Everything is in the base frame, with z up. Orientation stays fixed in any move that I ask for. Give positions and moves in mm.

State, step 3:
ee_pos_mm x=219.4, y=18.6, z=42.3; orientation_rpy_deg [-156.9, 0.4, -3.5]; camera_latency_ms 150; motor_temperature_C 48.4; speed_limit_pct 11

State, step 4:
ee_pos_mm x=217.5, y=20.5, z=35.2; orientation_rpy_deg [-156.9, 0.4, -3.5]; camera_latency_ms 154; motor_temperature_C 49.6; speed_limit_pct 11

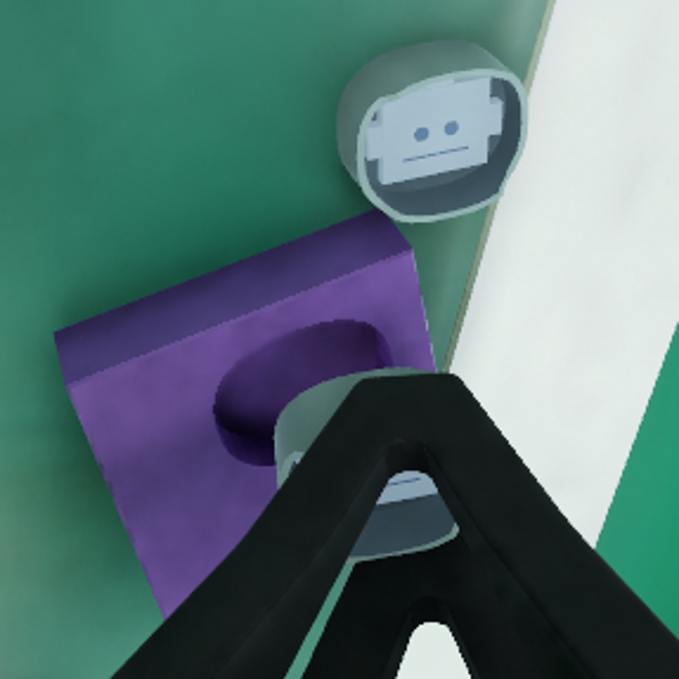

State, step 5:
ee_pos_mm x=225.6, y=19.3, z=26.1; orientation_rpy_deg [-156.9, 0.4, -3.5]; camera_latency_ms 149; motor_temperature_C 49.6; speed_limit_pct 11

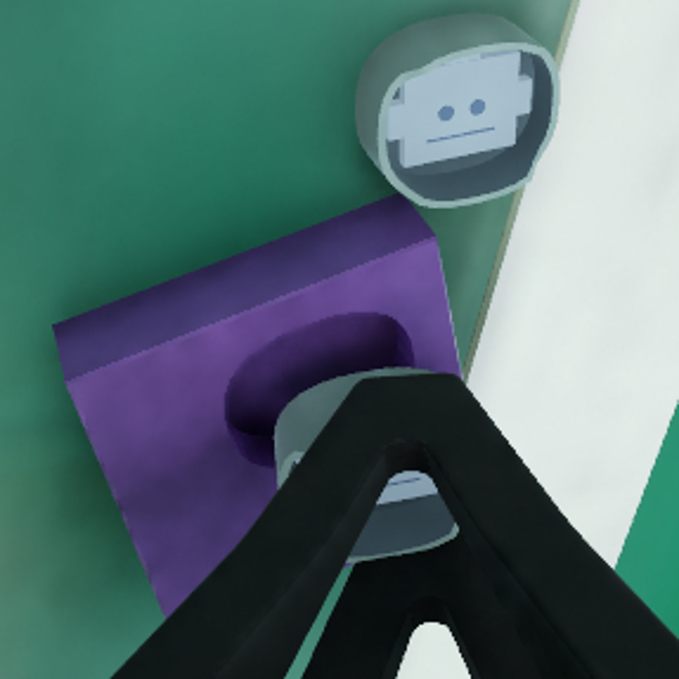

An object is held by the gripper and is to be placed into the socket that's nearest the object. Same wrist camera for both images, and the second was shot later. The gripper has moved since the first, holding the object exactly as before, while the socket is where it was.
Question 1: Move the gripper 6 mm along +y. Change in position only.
x=0.0, y=6.0, z=0.0
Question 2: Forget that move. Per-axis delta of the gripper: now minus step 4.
x=8.1, y=-1.2, z=-9.1
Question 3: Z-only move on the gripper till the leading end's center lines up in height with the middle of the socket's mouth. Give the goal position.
x=225.6, y=19.3, z=20.1
